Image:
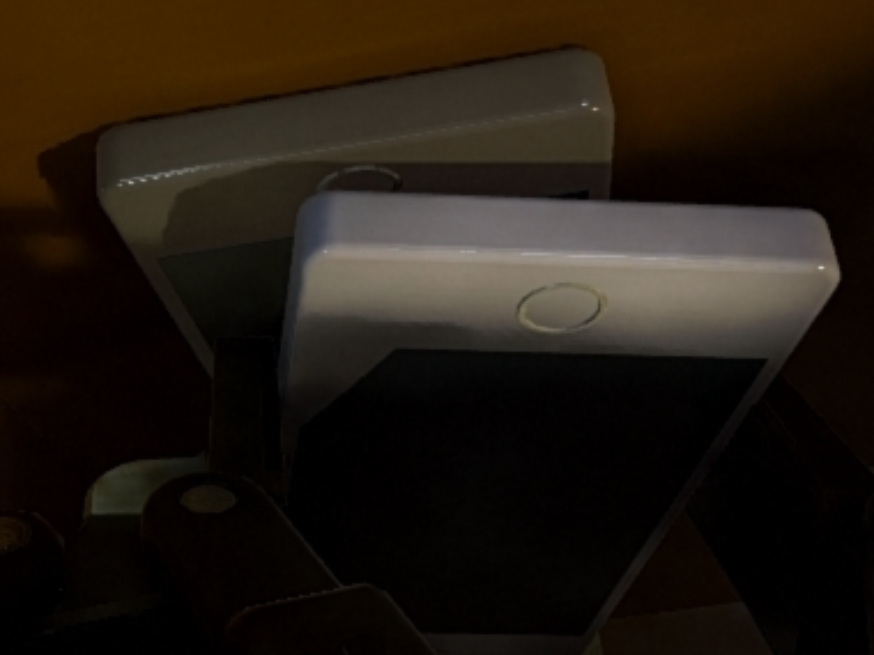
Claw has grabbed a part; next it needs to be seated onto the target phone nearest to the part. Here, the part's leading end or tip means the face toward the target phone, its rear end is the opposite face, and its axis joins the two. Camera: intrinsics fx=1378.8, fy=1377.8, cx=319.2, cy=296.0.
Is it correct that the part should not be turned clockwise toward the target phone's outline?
Yes
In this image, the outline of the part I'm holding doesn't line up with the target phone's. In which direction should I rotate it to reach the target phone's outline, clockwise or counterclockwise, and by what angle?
Counterclockwise, 15°.
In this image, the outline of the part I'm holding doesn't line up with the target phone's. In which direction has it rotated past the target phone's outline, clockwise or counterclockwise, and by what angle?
Clockwise, 15°.
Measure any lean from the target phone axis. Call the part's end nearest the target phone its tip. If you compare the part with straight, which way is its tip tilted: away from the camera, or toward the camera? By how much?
Away from the camera, 10 degrees
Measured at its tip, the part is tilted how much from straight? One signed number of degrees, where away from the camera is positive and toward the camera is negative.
+10°
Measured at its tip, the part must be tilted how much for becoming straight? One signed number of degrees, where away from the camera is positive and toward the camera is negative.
-10°
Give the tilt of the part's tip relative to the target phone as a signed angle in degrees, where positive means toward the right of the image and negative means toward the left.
+3°
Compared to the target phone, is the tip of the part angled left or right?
Right.
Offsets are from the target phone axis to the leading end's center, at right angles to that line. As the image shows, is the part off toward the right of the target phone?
Yes
